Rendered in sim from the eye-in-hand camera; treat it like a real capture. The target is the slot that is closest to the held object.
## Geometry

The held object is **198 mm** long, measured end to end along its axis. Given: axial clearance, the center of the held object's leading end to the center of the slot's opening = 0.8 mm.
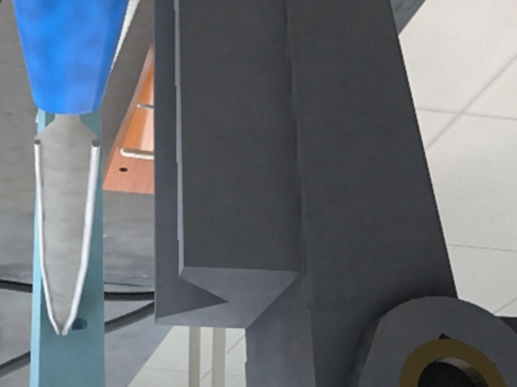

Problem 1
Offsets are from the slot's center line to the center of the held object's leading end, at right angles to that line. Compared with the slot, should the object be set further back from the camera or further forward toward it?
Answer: Further back
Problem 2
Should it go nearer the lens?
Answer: No
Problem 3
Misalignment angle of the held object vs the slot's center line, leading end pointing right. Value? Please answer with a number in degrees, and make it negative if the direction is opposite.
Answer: +5
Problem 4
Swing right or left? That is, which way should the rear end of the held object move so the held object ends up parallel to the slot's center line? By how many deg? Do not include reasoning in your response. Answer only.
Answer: Right, 5°
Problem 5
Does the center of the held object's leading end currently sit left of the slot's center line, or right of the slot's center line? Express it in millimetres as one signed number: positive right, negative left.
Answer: -1
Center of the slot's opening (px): (70,323)
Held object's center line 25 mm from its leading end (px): (62,296)
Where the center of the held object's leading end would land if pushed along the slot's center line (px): (61,333)
